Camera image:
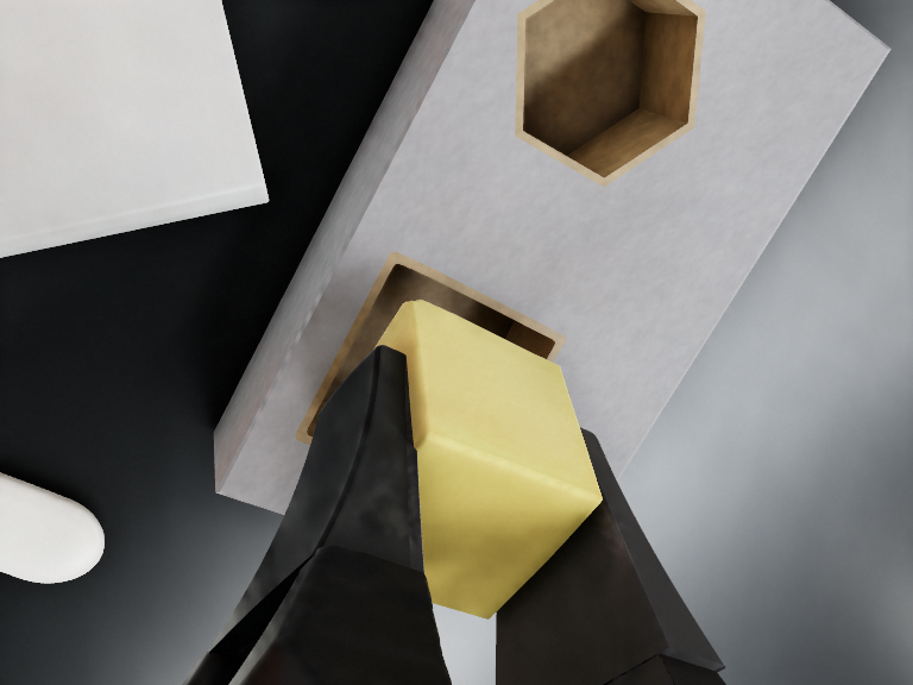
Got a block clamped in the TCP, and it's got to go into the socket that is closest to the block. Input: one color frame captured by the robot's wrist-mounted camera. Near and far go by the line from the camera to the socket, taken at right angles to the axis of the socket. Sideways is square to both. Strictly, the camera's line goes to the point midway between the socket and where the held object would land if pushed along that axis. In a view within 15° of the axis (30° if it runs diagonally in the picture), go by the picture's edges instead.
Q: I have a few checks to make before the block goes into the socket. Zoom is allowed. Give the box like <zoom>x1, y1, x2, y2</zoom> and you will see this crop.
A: <zoom>120, 110, 610, 600</zoom>
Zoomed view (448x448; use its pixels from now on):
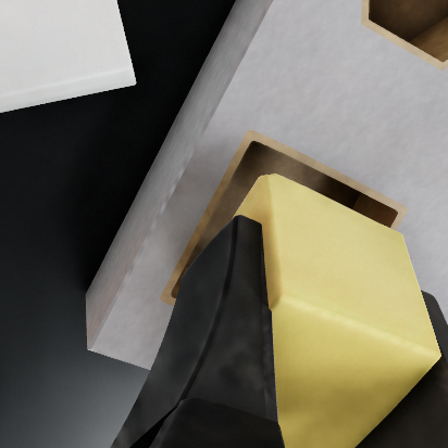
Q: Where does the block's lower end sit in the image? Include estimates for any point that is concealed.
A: x=292, y=260
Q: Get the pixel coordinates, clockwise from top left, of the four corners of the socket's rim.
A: x=252, y=138, x=402, y=209, x=316, y=354, x=166, y=299
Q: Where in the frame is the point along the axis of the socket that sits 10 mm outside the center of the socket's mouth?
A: x=297, y=273
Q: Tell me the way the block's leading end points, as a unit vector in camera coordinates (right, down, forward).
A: [-0.12, -0.59, 0.80]
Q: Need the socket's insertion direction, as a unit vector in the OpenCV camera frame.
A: [-0.26, -0.37, 0.89]
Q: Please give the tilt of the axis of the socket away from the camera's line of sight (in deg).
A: 28°
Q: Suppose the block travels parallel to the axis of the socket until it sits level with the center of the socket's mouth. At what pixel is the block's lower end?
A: x=286, y=249
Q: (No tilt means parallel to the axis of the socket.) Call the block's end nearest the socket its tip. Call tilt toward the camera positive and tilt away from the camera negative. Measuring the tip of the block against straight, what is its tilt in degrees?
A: +10°
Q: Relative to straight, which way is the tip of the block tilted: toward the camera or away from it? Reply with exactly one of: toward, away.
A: toward
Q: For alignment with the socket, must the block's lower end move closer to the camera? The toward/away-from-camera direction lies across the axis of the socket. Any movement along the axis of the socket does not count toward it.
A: No
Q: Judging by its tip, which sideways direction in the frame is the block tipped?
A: Right
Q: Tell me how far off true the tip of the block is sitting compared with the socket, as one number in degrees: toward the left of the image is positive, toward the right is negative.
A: -13°
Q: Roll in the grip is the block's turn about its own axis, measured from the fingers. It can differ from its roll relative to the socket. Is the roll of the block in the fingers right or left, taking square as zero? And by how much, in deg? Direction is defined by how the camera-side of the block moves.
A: Left, 1°
